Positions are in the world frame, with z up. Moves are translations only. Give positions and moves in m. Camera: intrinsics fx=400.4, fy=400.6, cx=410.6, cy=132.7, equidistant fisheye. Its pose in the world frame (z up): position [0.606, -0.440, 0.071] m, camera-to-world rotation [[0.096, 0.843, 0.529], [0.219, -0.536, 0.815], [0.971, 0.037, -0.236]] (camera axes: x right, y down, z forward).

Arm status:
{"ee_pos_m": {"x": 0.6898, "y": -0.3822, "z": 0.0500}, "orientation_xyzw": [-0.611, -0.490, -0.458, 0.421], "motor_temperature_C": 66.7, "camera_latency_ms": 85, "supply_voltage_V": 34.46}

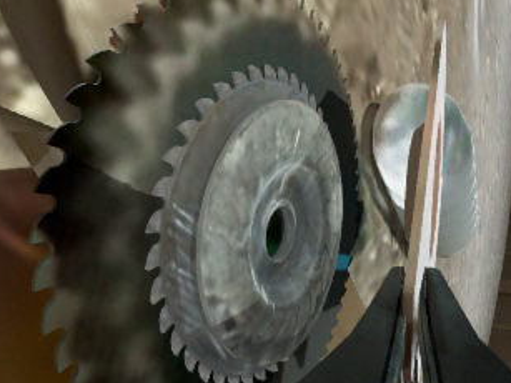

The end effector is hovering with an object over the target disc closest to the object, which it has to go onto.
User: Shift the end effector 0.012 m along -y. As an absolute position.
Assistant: {"x": 0.6898, "y": -0.3942, "z": 0.0500}
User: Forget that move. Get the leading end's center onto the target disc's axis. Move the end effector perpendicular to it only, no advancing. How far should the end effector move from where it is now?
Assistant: {"x": 0.0039, "y": -0.0228, "z": 0.0000}
